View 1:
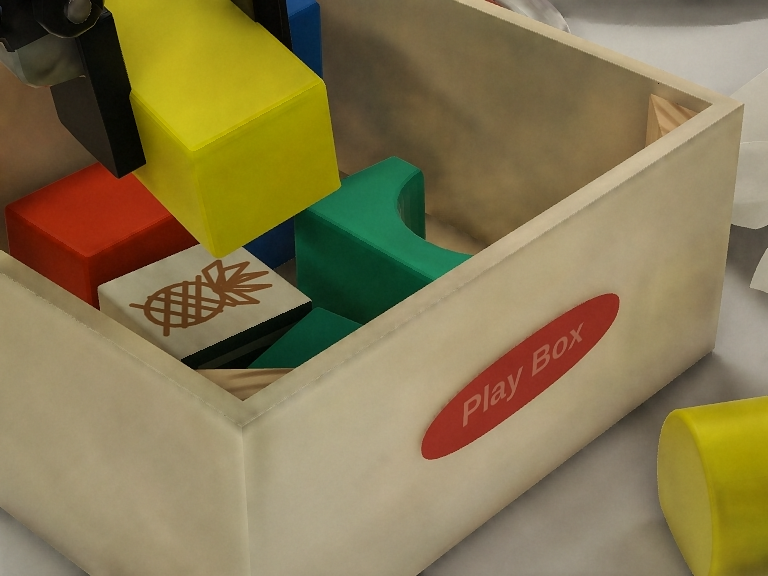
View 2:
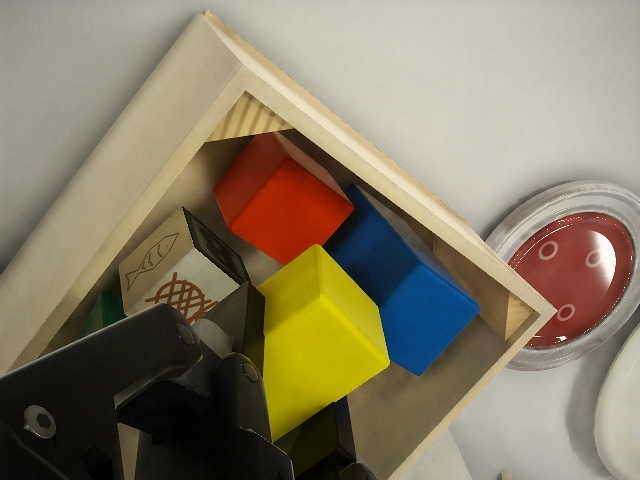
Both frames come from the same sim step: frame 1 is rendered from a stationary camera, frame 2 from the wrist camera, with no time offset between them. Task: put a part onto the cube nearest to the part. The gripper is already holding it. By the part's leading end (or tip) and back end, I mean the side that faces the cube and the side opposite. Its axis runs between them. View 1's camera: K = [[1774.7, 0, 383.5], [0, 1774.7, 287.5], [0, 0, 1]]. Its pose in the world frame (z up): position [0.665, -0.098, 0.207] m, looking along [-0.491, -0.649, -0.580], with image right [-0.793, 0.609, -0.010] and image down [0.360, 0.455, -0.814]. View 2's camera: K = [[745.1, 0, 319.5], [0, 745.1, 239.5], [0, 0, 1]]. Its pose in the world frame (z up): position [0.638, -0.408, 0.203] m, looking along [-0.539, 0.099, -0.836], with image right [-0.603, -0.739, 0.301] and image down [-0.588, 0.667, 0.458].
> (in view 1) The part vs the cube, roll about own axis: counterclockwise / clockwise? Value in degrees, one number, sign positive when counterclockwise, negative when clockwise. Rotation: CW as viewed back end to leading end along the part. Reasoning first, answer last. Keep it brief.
Across its leading end, its midline runs from (129, 173) to (253, 103)
Matched to the cube, that would run from (129, 173) to (253, 103)
So it's rolled about 0°
Final answer: 0

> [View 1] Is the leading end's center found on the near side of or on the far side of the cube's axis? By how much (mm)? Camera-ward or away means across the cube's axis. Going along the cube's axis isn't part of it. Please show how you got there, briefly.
View 1: leading end at (192, 137), cube at (203, 291)
View 2: leading end at (268, 334), cube at (193, 308)
Let g be the gap along the axis, d the offset away from view 1's camera, and s the offset to the right in view 1
s ≈ 0.3 mm
In view 1 it looks 29.9 mm out along the axis: 0.82 g + 0.58 d = 29.9
In view 2 it looks 18.1 mm across the axis (right is positive): 1.0 d = 18.1
Solving: g = 23.7 mm, d = 18.1 mm
Final answer: far side, 18.1 mm

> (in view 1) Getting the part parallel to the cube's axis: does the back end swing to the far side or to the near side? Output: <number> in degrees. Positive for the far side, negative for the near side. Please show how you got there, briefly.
If it were straight, the part would be seen about 60° from end-on
It's seen about 46° from end-on
Its back end leans 60 - 46 = 14° to the near side, so its leading end points to the far side
Final answer: 14

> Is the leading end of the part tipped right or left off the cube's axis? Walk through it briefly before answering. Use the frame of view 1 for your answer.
Leading end at (192, 137)
20 mm back along its center line: (177, 60)
If it were straight, that would be at (184, 45)
The difference has a component of 8.3 px left
At about 5.41 px/mm, that's 8.3 / 5.41 = 1.5 mm
Its back end leans asin(1.5 / 20) = 4° that way, so its leading end points right
Final answer: right
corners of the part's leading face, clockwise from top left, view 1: (49, 91), (171, 27), (344, 187), (216, 262)
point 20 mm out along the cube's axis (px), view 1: (196, 204)
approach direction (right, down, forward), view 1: [0.01, 0.81, 0.58]
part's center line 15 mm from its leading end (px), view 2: (267, 365)
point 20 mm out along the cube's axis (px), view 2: (204, 345)
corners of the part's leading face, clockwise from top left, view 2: (158, 360), (315, 240), (380, 308), (226, 418)
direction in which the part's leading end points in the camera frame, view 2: [-0.06, -0.45, 0.89]
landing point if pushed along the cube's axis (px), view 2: (249, 291)
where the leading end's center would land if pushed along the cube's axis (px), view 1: (201, 239)
